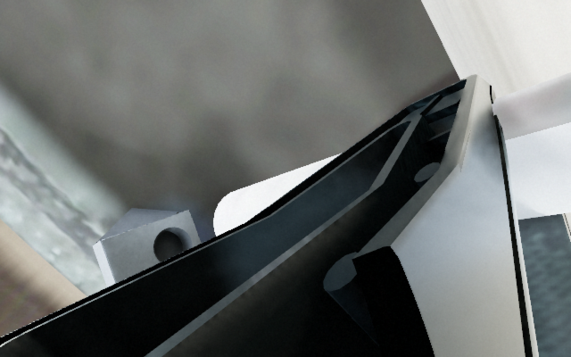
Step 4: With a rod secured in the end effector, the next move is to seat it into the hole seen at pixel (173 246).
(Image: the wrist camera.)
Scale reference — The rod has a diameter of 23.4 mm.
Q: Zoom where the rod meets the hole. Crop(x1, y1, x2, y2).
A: crop(20, 47, 330, 357)
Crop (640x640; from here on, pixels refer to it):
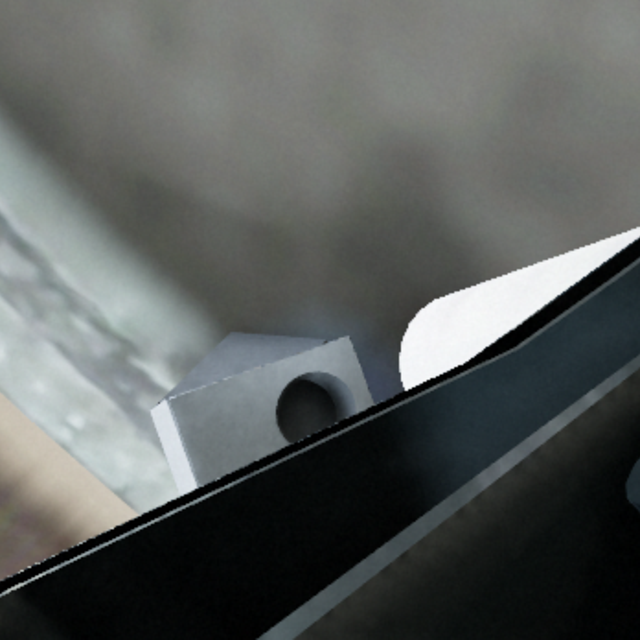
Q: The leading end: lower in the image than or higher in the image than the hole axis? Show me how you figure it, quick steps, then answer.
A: Leading end at (465, 363), hole at (317, 411)
Gap along the axis ≈ 147.6 mm
Pushed straight in, it lands at (262, 426)
Its miss has a component of 17.7 px down in the image
Scale that way ≈ 3.16 px/mm
Offset = 17.7 / 3.16 = 5.6 mm
Answer: lower
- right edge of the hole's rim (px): (356, 413)
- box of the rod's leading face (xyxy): [397, 294, 527, 435]
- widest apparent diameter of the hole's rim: 82 px
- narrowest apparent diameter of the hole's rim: 80 px
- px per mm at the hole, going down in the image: 3.1
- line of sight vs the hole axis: 17°
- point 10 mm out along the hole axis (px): (325, 408)
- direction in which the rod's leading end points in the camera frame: [-0.48, 0.19, 0.86]
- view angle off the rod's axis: 24°
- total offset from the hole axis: 17.7 mm
